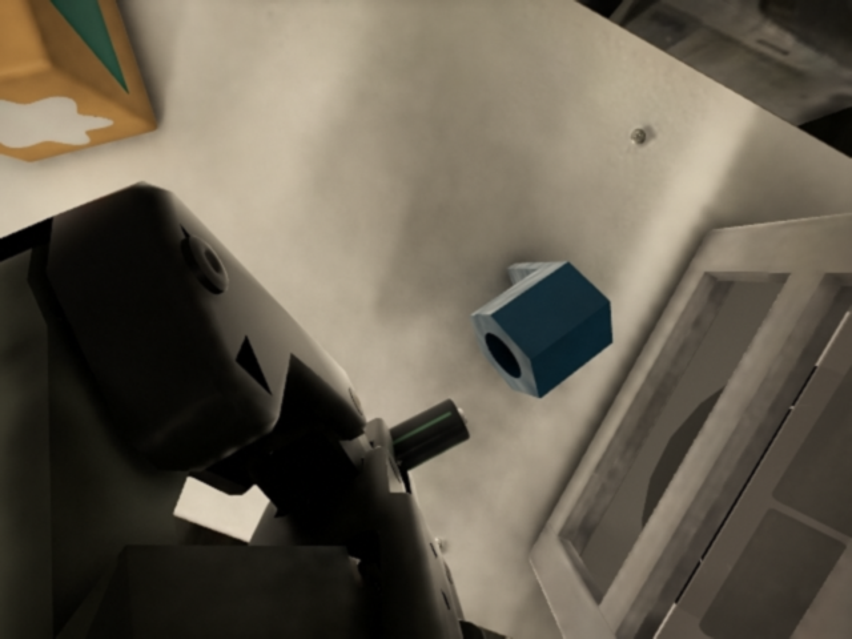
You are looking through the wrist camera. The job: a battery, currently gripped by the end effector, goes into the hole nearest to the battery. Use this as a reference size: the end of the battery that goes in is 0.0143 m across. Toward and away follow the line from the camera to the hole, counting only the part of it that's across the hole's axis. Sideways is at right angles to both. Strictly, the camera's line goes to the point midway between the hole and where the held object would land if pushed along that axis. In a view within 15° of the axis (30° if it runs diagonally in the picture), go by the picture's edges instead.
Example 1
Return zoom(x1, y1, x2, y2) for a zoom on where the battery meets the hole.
zoom(370, 250, 650, 530)
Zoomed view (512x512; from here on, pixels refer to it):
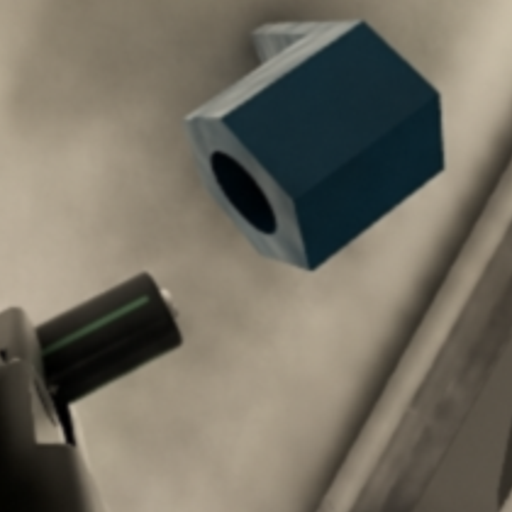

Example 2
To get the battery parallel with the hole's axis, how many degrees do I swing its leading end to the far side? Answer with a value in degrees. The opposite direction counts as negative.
8

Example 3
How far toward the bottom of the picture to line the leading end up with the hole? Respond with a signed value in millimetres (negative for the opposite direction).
-8.0

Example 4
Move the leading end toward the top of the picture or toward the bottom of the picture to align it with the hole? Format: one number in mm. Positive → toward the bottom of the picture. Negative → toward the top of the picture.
-8.0
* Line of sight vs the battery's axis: 87°
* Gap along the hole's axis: 22.1 mm
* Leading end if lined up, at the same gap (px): (145, 263)
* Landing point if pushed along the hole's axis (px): (269, 229)
